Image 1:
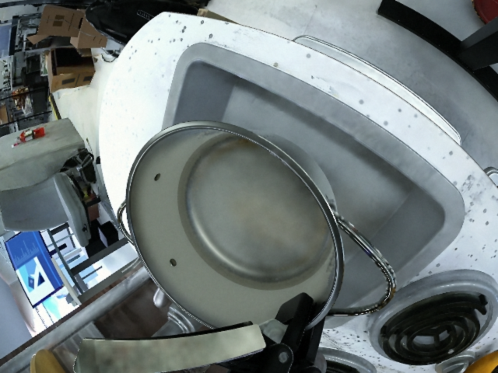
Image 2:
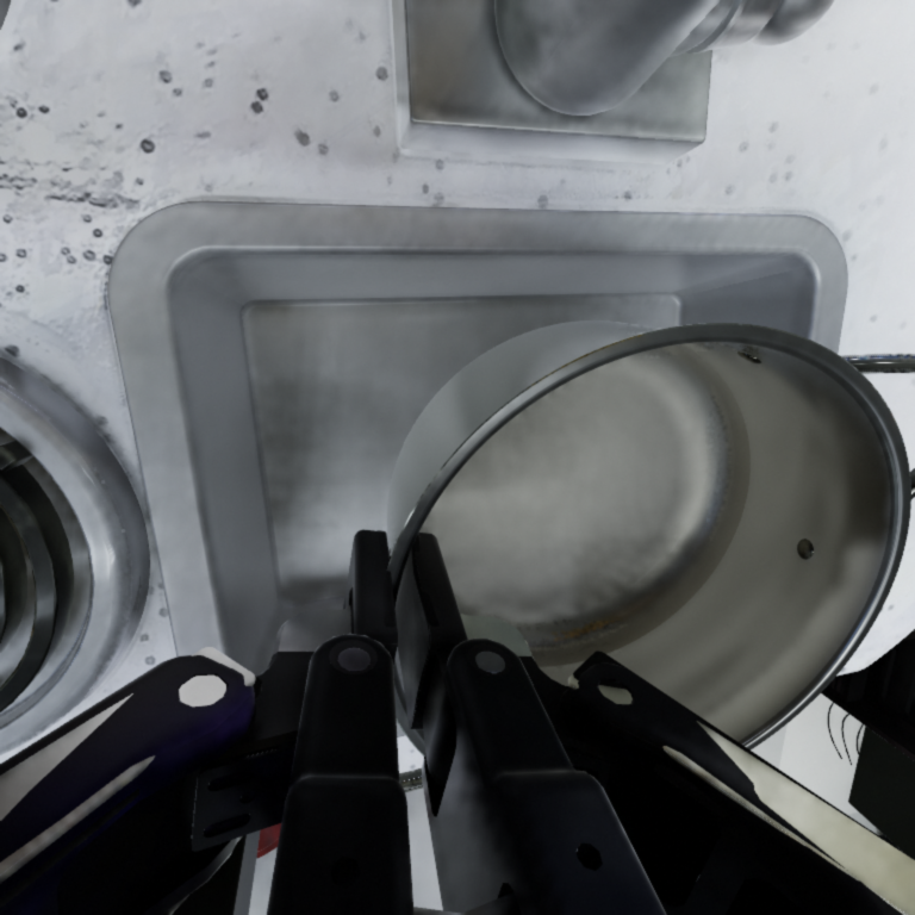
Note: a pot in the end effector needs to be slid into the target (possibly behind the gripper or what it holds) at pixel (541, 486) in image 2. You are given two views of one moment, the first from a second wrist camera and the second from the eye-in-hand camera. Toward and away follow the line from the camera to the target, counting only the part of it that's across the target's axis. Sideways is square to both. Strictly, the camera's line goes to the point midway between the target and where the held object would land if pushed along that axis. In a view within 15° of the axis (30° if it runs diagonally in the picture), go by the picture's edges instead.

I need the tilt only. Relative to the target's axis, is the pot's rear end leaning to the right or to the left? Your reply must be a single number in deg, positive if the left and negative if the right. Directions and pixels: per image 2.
3
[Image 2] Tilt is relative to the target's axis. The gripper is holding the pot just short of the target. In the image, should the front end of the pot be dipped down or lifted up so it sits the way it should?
down
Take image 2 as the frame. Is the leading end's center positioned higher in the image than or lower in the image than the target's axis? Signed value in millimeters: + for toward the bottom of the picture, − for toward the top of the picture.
-0.1
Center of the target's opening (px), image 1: (263, 207)
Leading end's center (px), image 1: (254, 212)
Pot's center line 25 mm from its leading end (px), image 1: (238, 227)
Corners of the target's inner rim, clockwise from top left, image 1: (189, 55), (453, 216), (320, 324), (158, 197)
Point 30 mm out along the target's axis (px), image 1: (243, 225)
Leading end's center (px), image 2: (560, 496)
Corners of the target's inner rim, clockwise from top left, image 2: (158, 251), (825, 252), (773, 629), (238, 735)
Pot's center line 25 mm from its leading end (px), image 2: (591, 533)
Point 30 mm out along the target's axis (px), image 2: (579, 514)
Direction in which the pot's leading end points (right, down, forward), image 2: [-0.19, -0.37, 0.91]
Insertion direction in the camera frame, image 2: [-0.24, -0.23, 0.94]
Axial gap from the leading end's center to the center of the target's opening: 12.3 mm
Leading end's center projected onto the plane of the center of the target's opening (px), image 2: (545, 486)
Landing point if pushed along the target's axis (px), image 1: (262, 205)
